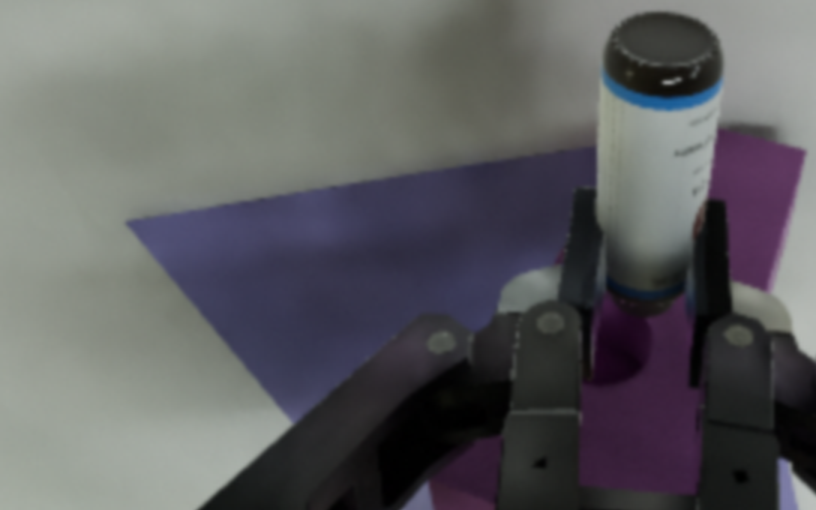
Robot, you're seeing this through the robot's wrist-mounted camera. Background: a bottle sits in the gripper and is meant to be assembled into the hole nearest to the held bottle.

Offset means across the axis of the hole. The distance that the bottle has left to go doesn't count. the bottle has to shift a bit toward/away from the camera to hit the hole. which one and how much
away, 10.0 mm
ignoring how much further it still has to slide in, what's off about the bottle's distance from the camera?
it's too close
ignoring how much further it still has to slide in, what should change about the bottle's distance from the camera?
make it farther
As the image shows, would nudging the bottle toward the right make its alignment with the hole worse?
Yes
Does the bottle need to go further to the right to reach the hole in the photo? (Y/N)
N
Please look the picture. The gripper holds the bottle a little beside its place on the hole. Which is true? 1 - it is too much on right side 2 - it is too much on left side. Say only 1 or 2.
1
